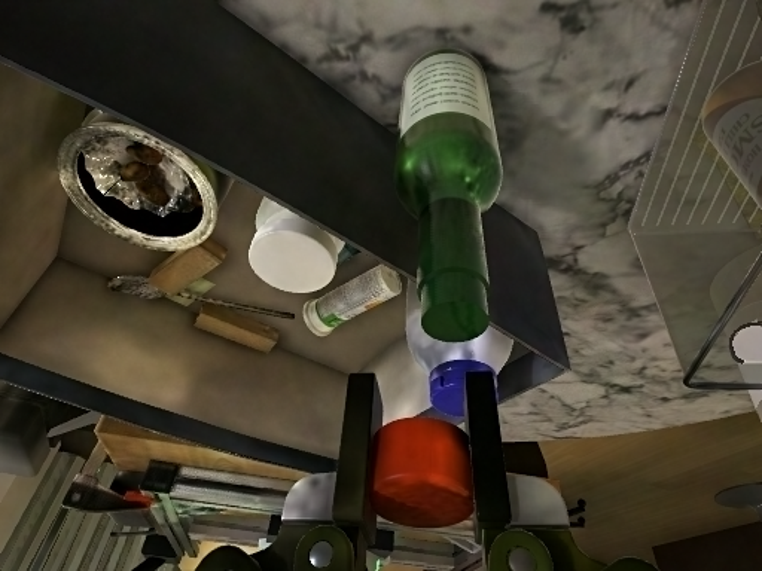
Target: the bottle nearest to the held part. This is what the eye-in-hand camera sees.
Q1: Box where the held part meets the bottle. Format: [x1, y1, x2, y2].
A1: [250, 121, 700, 571]
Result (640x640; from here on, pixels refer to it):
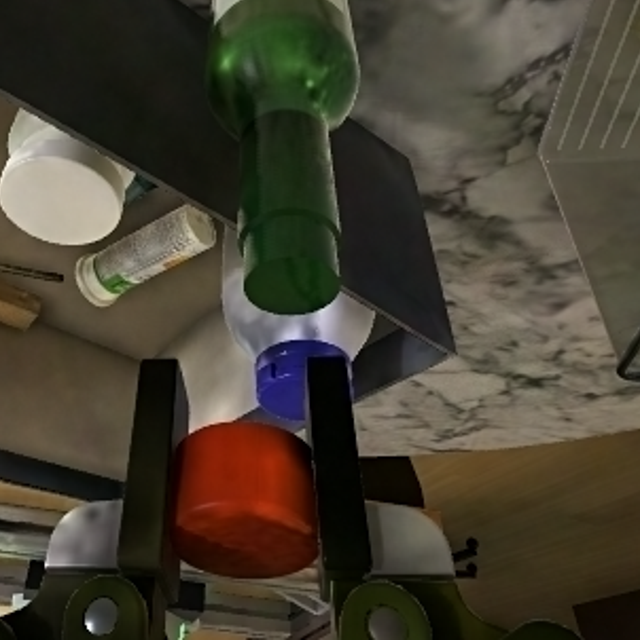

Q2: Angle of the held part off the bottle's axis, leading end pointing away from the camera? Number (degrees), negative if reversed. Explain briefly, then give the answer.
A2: If it were straight, the held part would be seen about 67° from end-on
It's seen about 59° from end-on
Its back end leans 67 - 59 = 8° closer to the camera, so its leading end points farther from the camera
So: +8

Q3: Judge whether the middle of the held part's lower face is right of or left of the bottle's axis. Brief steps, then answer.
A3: Leading end at [244, 462], bottle at [291, 287]
Gap along the axis ≈ 46.8 mm
Pushed straight on, it lands at [246, 263]
Its miss has a component of 44.2 px left
Scale that way ≈ 4.35 px/mm
Offset = 44.2 / 4.35 = 10.2 mm
So: Left

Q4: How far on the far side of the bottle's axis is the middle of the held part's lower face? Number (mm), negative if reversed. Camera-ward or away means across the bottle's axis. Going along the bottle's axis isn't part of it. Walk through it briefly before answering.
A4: Leading end at [244, 462], bottle at [291, 287]
Gap along the axis ≈ 46.8 mm
Pushed straight on, it lands at [246, 263]
Its miss has a component of 25.0 px closer to the camera
Scale that way ≈ 2.7 px/mm
Offset = 25.0 / 2.7 = 9.3 mm
So: -9.3

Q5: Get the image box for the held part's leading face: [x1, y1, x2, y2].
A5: [173, 419, 317, 499]

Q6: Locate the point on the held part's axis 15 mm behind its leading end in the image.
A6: [243, 546]

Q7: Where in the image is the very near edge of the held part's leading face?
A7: [241, 419]

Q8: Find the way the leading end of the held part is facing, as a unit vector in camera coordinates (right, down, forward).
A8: [0.08, -0.64, 0.77]

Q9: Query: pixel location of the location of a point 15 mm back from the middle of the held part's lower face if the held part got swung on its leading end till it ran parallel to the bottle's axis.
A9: [243, 551]

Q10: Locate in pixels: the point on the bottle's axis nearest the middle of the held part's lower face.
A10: [300, 484]
